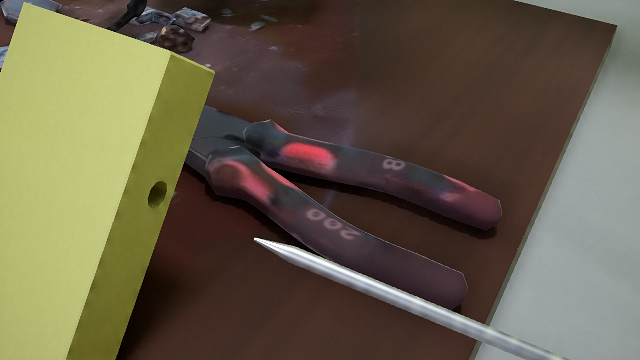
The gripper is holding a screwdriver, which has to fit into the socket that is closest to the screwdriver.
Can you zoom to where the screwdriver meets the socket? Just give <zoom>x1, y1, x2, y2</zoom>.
<zoom>100, 70, 390, 360</zoom>
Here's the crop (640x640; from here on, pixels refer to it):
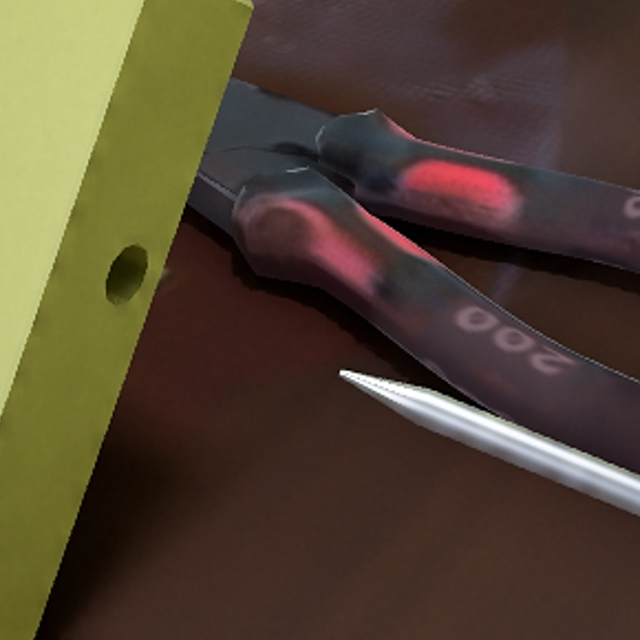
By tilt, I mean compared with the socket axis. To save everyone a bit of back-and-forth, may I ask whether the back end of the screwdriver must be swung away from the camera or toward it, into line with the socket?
Toward
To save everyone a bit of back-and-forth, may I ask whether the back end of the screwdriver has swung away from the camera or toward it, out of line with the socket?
Away
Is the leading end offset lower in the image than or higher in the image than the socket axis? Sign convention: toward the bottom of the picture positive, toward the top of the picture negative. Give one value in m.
0.001
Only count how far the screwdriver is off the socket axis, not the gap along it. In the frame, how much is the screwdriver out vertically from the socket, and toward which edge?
1 mm, toward the bottom edge
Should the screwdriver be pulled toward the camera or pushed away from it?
pulled
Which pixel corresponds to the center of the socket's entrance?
[126, 274]
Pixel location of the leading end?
[340, 372]
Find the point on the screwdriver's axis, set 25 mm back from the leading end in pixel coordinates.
[532, 451]
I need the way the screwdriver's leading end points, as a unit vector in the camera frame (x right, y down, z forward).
[-0.92, -0.38, -0.01]
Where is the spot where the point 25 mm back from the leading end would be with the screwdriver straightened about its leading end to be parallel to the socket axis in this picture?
[524, 450]
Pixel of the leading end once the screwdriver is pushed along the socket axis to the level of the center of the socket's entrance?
[130, 283]
